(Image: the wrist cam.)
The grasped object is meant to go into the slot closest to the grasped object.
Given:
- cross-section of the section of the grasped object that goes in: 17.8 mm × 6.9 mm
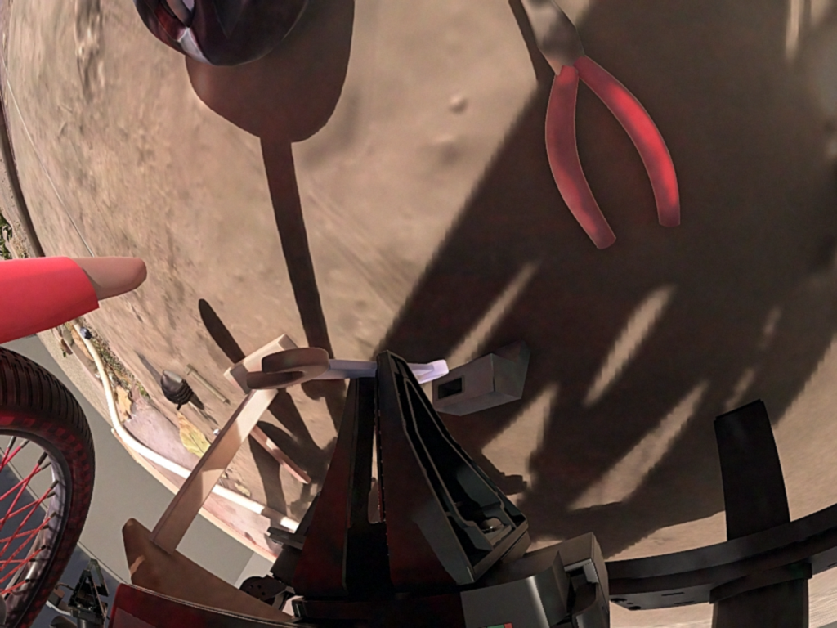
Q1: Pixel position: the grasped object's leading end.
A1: x=437, y=371

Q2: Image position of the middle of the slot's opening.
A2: x=449, y=388

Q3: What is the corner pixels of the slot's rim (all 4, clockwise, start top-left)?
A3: x=437, y=385, x=461, y=377, x=462, y=391, x=438, y=399

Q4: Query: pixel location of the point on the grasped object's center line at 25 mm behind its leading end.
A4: x=419, y=372

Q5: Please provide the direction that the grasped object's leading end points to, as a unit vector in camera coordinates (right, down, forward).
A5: [0.38, 0.14, 0.91]

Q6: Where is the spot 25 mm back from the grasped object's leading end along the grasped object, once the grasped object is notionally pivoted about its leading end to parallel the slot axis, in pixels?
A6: x=400, y=360

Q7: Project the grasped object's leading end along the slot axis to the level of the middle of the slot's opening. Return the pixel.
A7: x=456, y=377

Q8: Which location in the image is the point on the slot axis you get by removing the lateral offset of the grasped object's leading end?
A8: x=430, y=383

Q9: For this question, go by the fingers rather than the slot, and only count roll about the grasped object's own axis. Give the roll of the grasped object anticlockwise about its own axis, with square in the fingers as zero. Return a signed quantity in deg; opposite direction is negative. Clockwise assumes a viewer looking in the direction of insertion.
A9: -1.3

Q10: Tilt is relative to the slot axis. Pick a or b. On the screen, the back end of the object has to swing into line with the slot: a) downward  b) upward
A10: b

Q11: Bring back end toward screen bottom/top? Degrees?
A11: Toward screen top, 7.0°

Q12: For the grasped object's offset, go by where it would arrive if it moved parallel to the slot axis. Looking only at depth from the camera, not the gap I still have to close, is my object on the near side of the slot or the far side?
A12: It's on the near side.

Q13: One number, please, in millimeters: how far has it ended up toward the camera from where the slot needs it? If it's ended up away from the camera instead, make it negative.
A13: +2.7 mm

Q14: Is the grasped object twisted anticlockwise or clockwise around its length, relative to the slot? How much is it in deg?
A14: 7.9 degrees anticlockwise

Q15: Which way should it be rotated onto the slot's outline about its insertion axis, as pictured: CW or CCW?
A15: CW

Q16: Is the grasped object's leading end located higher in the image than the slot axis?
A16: yes

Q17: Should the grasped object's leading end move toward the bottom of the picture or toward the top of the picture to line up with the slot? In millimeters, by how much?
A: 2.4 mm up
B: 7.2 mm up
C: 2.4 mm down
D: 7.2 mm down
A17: D

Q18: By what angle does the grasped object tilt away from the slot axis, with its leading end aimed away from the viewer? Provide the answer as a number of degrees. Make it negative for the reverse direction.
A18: 30.1

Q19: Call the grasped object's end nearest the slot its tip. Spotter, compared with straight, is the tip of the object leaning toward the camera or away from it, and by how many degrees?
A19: Away from the camera, 30.1°
